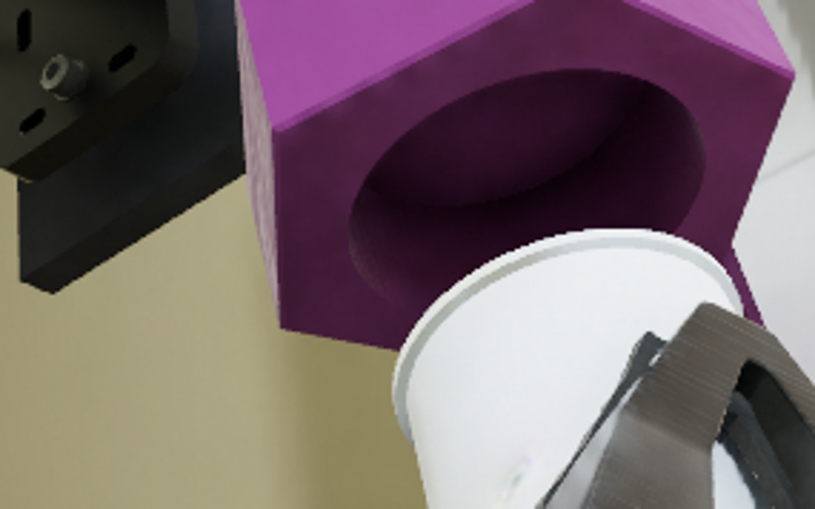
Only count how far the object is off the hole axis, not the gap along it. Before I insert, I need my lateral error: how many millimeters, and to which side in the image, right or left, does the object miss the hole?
2 mm, left
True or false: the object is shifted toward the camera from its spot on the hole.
False
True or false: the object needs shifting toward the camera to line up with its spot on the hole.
True
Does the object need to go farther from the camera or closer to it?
Closer to the camera, by 5 mm.
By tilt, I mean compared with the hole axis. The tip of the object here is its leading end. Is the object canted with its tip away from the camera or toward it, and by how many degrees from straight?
Tip away from the camera, 8°
